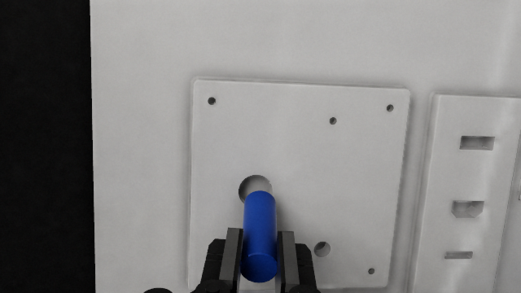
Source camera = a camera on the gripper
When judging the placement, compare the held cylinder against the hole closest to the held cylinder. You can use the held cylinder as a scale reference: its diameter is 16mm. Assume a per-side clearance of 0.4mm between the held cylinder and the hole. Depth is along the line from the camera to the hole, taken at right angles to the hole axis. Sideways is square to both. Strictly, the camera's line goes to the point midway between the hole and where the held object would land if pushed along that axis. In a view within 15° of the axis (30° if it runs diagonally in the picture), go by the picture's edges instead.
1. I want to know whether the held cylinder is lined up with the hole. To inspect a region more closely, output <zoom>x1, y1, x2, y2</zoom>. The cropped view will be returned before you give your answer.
<zoom>210, 163, 340, 293</zoom>
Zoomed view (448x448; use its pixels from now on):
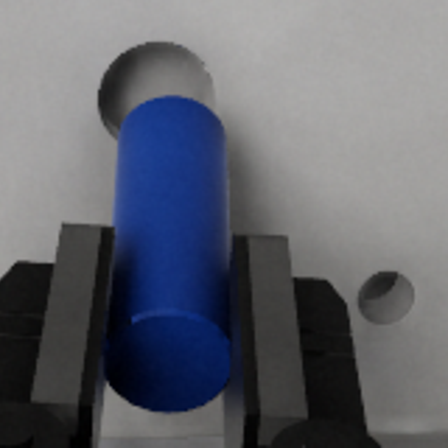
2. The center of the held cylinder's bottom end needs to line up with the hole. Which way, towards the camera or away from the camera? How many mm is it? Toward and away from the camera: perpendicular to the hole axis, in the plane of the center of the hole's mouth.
towards, 6.1 mm
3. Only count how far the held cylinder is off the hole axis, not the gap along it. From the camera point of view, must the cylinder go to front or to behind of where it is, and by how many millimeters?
To front, 6.1 mm
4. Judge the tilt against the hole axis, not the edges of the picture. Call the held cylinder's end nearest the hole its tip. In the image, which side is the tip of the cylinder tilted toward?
Right
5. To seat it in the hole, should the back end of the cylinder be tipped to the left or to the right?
right
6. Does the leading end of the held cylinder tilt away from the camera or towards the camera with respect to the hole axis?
towards
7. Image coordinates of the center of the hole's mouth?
x=156, y=98
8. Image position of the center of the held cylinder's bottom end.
x=172, y=140
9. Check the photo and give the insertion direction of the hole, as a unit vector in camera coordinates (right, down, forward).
[-0.14, -0.22, 0.97]
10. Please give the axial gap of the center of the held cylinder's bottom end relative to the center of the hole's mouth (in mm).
2.5 mm
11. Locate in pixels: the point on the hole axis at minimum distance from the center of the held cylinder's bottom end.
x=159, y=103
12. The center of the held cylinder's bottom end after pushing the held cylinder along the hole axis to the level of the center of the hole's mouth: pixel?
x=169, y=135
